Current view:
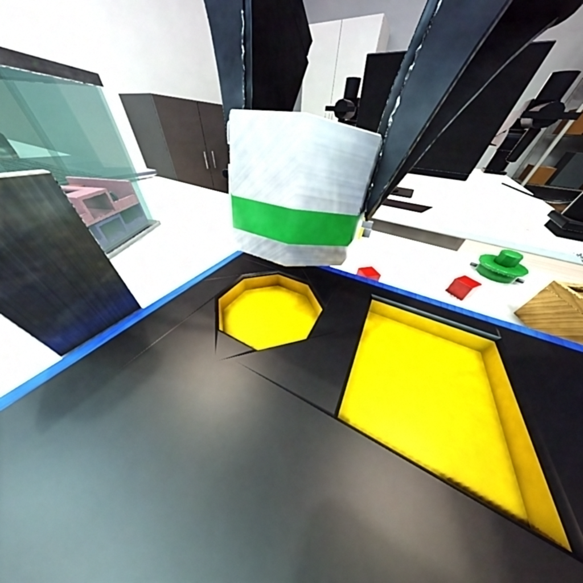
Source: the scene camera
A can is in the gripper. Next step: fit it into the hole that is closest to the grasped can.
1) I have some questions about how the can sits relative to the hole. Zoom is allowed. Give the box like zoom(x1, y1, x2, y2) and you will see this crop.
zoom(140, 100, 470, 430)
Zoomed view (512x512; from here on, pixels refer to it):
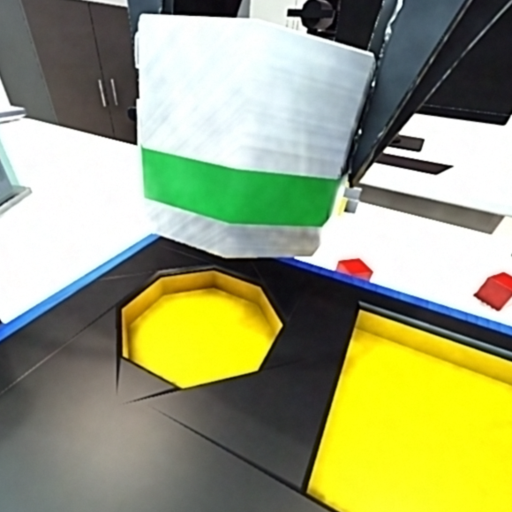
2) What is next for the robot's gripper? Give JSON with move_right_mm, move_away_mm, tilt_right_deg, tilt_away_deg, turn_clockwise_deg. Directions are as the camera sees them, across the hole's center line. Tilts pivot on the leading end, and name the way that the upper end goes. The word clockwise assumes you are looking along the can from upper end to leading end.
{"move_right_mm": -8.1, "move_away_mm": -3.1, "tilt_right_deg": -6, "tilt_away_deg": -9, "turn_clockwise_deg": 0}
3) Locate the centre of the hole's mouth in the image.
(202,312)
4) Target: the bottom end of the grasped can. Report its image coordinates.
(235,220)
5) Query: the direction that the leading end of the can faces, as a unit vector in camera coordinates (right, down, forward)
[-0.14, 0.84, 0.52]
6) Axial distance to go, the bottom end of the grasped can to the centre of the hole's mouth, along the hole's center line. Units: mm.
27.0 mm
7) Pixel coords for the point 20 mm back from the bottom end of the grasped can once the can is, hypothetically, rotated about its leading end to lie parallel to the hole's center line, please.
(240,121)
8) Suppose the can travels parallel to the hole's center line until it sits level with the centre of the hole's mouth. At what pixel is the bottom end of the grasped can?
(230,305)
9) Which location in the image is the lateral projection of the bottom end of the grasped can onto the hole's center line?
(199,225)
